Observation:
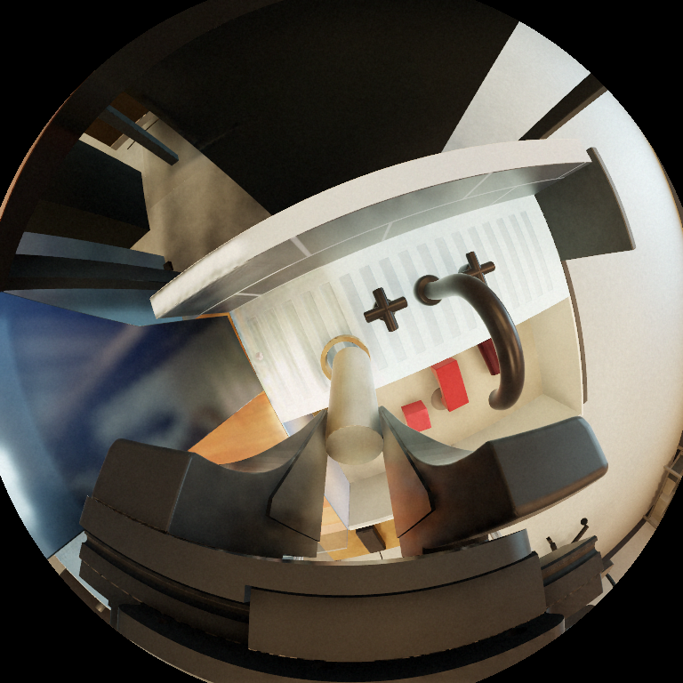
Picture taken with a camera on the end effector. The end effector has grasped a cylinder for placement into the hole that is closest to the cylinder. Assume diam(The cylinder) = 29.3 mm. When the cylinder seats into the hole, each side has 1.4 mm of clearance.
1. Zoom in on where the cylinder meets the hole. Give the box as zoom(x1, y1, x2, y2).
zoom(260, 300, 420, 460)
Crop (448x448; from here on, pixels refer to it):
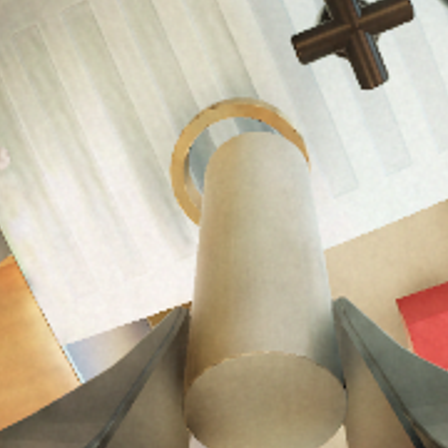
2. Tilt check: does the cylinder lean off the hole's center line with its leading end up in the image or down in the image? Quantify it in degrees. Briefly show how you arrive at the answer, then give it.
Leading end at [257, 178]
50 mm back along its center line: [261, 285]
If it were straight, that would be at [255, 231]
The difference has a component of 56.2 px down in the image
At about 4.36 px/mm, that's 56.2 / 4.36 = 12.9 mm
Its tail end leans asin(12.9 / 50) = 15° that way, so its leading end points up in the image
=> Up, 15°
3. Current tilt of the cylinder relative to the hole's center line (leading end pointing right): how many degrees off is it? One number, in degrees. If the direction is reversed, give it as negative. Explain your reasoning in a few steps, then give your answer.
Leading end at [257, 178]
50 mm back along its center line: [261, 285]
If it were straight, that would be at [255, 231]
The difference has a component of 6.5 px right
At about 4.66 px/mm, that's 6.5 / 4.66 = 1.4 mm
Its tail end leans asin(1.4 / 50) = 2° that way, so its leading end points left
=> -2
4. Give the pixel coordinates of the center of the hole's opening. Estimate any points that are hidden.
[240, 173]
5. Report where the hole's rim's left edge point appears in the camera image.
[183, 172]
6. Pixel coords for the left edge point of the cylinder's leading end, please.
[204, 178]
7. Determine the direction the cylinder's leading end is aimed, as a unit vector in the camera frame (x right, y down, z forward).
[0.02, -0.39, 0.92]
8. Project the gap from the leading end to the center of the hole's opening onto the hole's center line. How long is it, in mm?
Unclear when looking along the axis: roughly 0 to 14 mm. A look from the side would settle it.
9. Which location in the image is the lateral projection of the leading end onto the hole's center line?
[239, 176]
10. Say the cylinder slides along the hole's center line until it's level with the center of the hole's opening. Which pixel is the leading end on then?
[257, 175]
